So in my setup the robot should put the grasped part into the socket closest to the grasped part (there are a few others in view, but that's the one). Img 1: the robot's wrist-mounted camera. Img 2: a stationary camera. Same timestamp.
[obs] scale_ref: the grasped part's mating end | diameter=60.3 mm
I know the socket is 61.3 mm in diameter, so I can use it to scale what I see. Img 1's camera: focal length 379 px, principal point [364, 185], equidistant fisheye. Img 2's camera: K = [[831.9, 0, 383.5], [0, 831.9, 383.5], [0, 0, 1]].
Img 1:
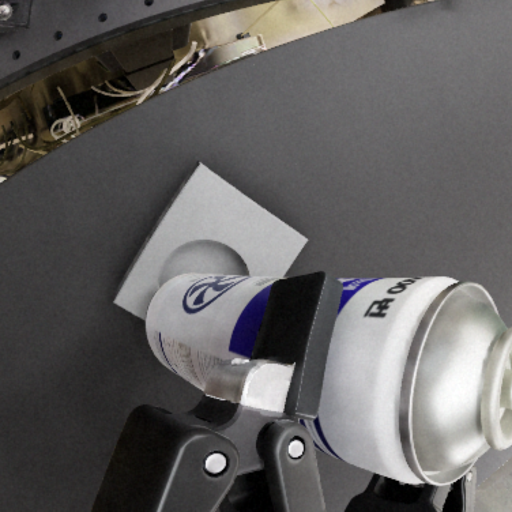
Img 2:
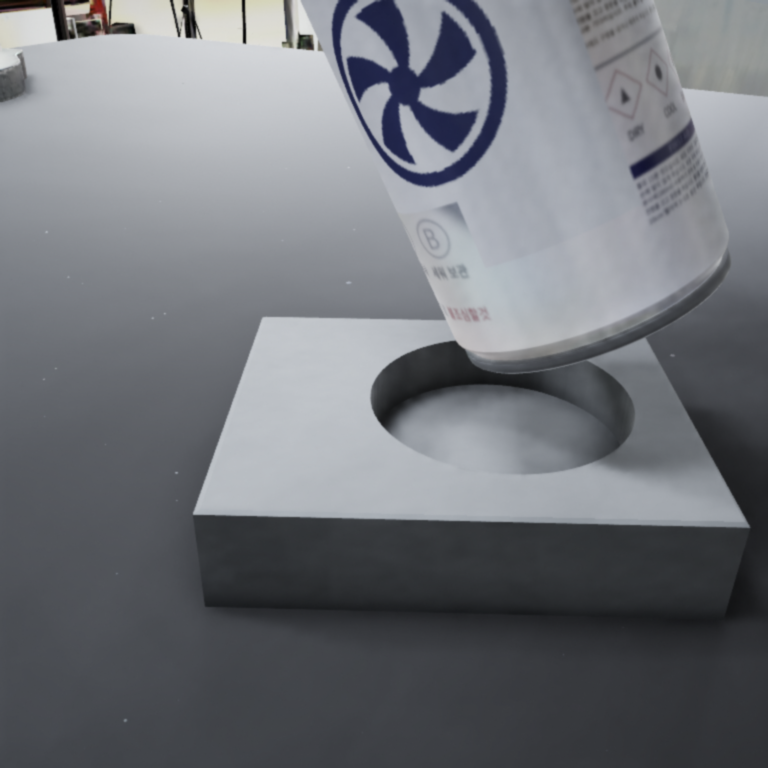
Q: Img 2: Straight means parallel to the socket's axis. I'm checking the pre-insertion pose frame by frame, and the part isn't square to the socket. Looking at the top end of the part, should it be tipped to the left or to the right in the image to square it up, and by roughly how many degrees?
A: To the right, about 27°
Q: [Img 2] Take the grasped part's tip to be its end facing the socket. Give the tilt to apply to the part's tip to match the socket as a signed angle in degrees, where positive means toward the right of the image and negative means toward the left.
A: -27°
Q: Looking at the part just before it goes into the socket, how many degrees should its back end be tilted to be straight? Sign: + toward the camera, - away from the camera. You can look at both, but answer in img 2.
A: +3°
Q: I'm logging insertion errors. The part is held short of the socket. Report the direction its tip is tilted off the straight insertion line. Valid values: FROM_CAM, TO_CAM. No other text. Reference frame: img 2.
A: TO_CAM
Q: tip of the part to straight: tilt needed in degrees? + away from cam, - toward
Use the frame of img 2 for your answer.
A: +3°
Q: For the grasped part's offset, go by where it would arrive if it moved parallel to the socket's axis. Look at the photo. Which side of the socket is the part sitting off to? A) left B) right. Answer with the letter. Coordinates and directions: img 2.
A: B
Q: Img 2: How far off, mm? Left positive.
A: -17.9 mm
